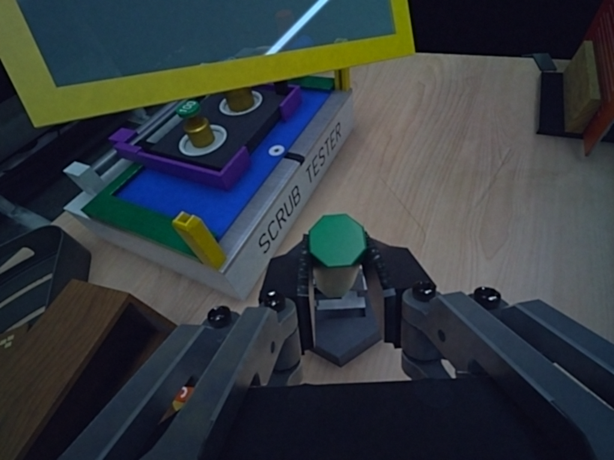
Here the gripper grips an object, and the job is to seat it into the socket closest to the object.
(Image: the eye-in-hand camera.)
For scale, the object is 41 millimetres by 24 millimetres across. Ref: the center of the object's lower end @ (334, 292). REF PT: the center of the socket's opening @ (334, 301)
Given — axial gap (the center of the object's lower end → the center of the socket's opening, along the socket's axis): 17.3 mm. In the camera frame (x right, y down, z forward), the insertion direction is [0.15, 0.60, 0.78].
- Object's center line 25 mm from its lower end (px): (334, 285)
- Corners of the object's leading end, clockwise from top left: (304, 277), (361, 273), (365, 307), (306, 311)
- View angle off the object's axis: 9°
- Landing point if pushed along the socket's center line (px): (335, 302)
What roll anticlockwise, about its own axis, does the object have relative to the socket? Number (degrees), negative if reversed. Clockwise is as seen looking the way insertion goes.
1
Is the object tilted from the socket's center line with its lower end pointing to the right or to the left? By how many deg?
Left, 2°
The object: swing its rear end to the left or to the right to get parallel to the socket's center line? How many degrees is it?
Left, 2°
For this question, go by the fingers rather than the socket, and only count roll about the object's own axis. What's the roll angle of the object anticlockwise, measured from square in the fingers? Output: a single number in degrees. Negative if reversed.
-1
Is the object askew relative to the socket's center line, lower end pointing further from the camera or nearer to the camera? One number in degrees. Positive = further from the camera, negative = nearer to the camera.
17
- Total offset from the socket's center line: 0.8 mm
